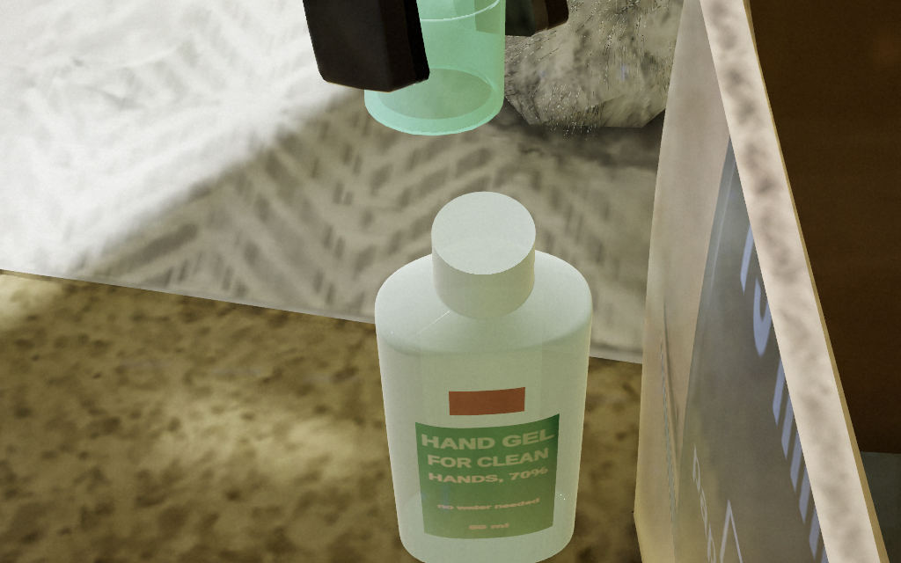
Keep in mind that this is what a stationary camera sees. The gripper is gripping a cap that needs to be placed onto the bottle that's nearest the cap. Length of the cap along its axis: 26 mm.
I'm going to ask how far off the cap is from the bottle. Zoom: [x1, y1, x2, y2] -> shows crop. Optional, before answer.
[190, 0, 670, 480]
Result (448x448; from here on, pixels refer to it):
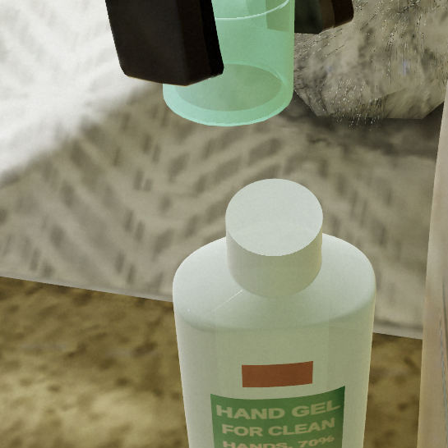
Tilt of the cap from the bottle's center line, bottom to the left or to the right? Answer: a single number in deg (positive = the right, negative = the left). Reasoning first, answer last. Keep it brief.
Bottom at (228, 94)
10 mm back along its center line: (227, 43)
If it were straight, that would be at (226, 55)
The difference has a component of 1.7 px to the right
At about 5.9 px/mm, that's 1.7 / 5.9 = 0.3 mm
Its top leans asin(0.3 / 10) = 2° that way, so its bottom points to the left
=> -2
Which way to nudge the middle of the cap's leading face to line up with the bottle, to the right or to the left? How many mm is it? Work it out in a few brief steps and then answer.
Bottom at (228, 94), bottle at (274, 216)
Gap along the axis ≈ 23.2 mm
Pushed straight on, it lands at (232, 176)
Its miss has a component of 40.6 px to the left
Scale that way ≈ 5.5 px/mm
Offset = 40.6 / 5.5 = 7.4 mm
=> right, 7.4 mm
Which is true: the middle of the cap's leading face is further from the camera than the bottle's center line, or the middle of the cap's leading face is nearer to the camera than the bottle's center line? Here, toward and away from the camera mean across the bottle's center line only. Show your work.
Bottom at (228, 94), bottle at (274, 216)
Gap along the axis ≈ 23.2 mm
Pushed straight on, it lands at (232, 176)
Its miss has a component of 41.2 px further from the camera
Scale that way ≈ 4.36 px/mm
Offset = 41.2 / 4.36 = 9.4 mm
=> further
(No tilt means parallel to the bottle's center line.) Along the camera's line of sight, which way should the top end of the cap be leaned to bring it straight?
Toward the camera
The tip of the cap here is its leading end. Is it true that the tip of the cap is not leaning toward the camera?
No
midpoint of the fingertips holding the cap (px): (239, 51)
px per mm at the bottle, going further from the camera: 4.4
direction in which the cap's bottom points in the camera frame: [0.00, 0.81, 0.59]
